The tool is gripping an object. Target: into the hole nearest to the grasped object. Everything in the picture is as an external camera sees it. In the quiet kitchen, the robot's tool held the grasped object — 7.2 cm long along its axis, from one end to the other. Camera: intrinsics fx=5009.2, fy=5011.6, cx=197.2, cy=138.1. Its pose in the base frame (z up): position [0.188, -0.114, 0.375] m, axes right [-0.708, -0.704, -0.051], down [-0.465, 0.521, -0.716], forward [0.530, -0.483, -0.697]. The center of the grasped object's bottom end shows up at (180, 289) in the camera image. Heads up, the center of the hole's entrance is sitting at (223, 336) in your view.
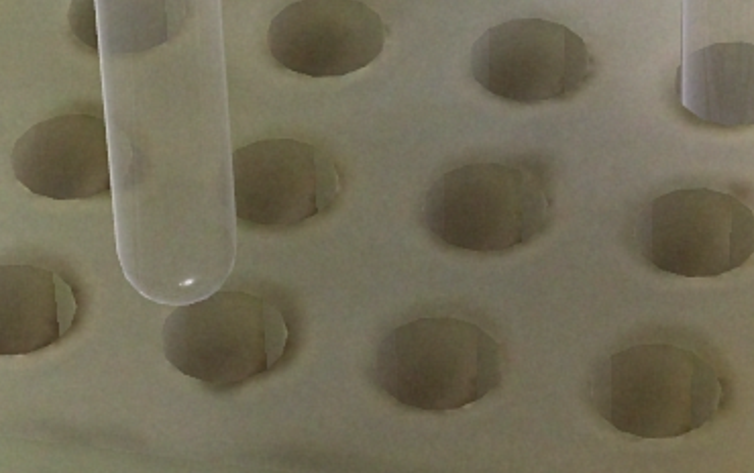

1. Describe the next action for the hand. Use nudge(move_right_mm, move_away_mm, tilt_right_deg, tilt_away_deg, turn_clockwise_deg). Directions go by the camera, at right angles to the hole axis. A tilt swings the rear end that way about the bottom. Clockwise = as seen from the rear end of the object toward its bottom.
nudge(3.8, 3.2, 0, -2, 0)
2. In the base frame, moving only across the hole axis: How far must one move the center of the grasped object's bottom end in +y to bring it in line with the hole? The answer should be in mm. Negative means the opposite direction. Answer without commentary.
-5.0
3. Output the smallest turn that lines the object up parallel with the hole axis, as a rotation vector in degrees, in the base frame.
[-1, -1, 0]
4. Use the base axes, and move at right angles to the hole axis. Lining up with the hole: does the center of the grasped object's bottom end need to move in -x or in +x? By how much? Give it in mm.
-x, 0.2 mm
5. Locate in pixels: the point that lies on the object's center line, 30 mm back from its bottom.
(162, 51)
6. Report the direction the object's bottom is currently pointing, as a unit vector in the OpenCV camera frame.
[0.05, 0.74, 0.67]
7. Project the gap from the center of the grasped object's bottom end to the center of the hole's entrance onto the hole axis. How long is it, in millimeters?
10.2 mm
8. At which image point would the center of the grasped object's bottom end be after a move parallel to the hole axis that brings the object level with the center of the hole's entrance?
(186, 363)
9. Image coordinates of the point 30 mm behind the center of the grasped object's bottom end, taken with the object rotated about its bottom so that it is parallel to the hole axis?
(162, 58)
